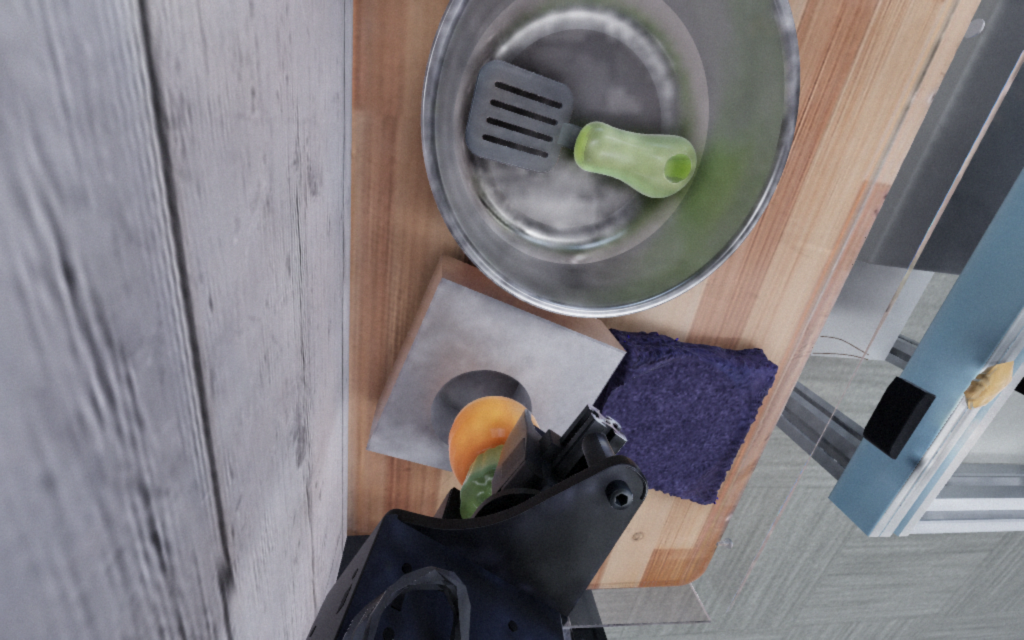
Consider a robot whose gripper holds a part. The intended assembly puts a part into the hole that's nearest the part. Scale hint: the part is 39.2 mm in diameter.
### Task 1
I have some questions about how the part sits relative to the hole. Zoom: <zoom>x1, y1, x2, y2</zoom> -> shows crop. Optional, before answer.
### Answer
<zoom>400, 300, 600, 500</zoom>
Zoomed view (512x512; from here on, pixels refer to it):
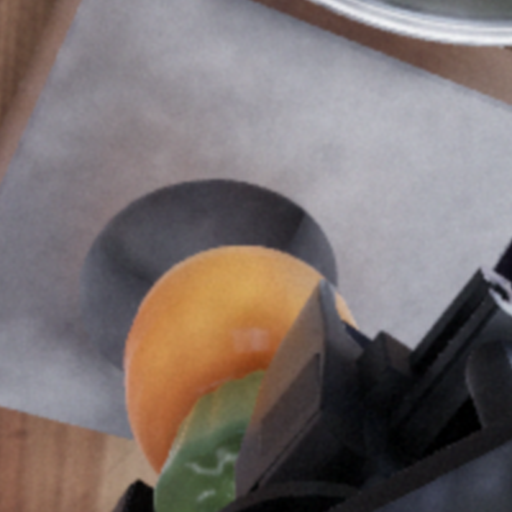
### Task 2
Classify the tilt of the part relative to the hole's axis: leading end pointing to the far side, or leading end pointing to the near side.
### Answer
Far side
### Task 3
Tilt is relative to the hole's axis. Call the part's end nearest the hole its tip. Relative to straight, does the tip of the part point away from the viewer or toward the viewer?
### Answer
away
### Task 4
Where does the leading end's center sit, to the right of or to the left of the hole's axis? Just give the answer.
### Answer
Right
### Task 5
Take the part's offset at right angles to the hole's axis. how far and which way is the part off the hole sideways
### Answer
3.5 mm right
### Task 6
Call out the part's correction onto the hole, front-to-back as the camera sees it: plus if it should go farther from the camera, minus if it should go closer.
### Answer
-9.3 mm
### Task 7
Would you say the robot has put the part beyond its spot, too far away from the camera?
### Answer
Yes
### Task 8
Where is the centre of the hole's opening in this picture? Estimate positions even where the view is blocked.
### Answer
(210, 291)
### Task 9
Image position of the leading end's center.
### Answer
(238, 338)
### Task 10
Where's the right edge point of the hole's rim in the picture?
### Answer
(340, 269)
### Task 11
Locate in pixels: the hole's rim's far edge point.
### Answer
(226, 392)
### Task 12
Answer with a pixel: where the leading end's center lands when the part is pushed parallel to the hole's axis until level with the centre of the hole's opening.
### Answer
(237, 331)
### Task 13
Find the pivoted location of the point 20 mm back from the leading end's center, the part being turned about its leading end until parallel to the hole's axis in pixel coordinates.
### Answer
(252, 423)
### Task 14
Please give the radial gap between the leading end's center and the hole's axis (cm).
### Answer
0.99 cm
